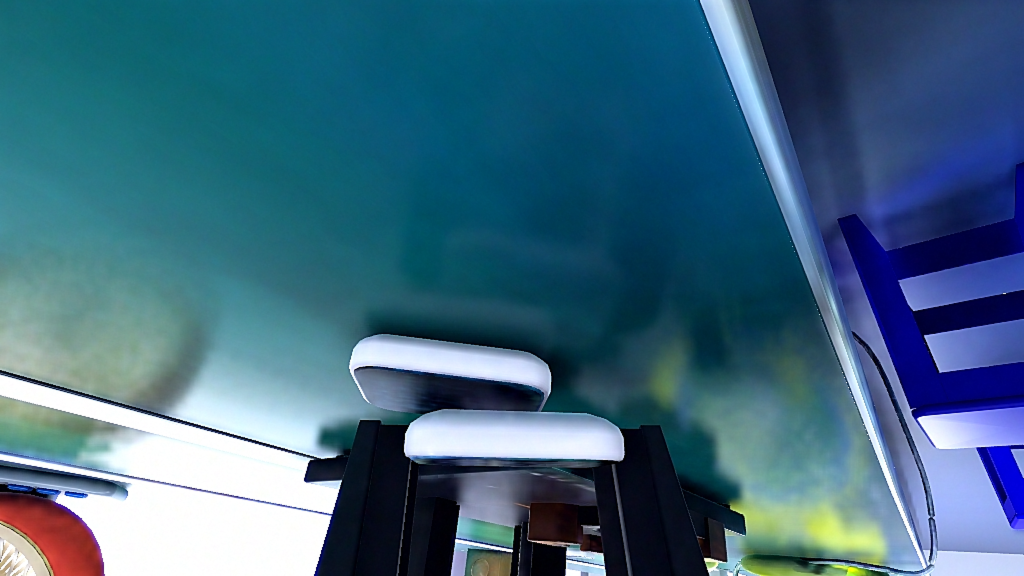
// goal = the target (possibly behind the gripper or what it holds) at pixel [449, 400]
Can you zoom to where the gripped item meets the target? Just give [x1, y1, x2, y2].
[290, 16, 850, 576]
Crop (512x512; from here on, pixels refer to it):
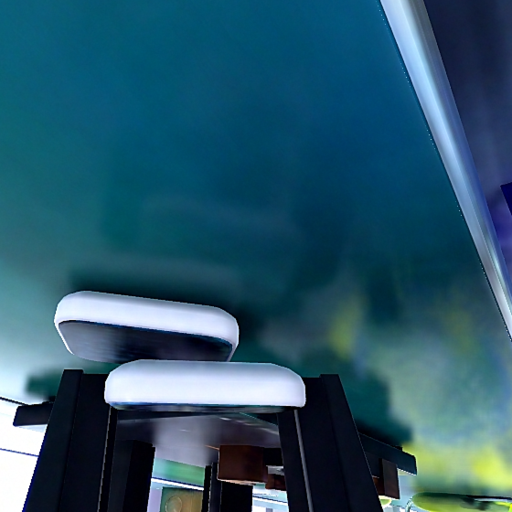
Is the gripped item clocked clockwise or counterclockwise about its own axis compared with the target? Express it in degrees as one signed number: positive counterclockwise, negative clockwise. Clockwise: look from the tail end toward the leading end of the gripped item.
-1
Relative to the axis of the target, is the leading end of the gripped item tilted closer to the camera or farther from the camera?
closer
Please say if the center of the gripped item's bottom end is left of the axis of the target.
no
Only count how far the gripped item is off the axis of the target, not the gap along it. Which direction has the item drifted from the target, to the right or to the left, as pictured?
It has drifted to the right.
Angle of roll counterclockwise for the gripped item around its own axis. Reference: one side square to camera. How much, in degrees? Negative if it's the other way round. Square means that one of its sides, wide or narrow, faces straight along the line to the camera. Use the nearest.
-6
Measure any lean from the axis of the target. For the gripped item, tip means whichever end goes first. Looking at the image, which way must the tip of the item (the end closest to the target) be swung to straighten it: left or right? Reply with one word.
right
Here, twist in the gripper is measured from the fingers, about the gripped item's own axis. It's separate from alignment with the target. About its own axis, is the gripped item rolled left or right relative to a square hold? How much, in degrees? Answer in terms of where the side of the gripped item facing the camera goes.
right, 2°
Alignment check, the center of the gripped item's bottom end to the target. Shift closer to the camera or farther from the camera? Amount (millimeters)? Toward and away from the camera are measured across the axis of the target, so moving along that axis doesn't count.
farther, 5.0 mm
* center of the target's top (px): (146, 351)
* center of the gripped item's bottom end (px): (202, 366)
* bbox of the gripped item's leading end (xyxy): [120, 355, 294, 375]
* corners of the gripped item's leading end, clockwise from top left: (120, 355), (294, 361), (265, 375), (126, 371)
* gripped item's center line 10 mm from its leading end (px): (201, 406)
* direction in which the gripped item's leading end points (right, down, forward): [0.02, -0.93, 0.36]
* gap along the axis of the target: 3.8 mm
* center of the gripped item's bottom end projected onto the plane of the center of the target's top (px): (203, 352)
